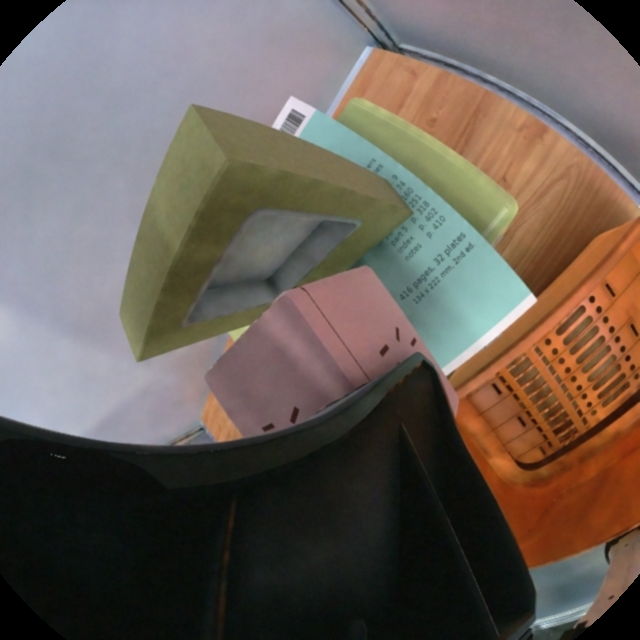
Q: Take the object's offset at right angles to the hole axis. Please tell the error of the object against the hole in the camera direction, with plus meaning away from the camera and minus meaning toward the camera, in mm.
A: -5.8 mm
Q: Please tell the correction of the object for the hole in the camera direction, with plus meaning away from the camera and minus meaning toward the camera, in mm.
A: +5.8 mm
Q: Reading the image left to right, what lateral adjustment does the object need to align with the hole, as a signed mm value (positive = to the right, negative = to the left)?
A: +5.0 mm
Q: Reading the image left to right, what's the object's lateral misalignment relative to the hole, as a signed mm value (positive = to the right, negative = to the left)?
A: -5.0 mm
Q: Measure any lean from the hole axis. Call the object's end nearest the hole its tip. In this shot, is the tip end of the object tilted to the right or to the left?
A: It's tilted to the left.
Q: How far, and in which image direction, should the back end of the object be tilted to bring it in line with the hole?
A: 4° to the left
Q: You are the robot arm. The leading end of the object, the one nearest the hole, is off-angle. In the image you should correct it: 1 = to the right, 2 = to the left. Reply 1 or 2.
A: 1
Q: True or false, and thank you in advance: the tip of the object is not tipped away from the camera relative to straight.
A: True
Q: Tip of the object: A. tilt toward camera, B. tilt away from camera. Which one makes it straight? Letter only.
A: B
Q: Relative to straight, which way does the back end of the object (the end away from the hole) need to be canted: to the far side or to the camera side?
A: Camera side
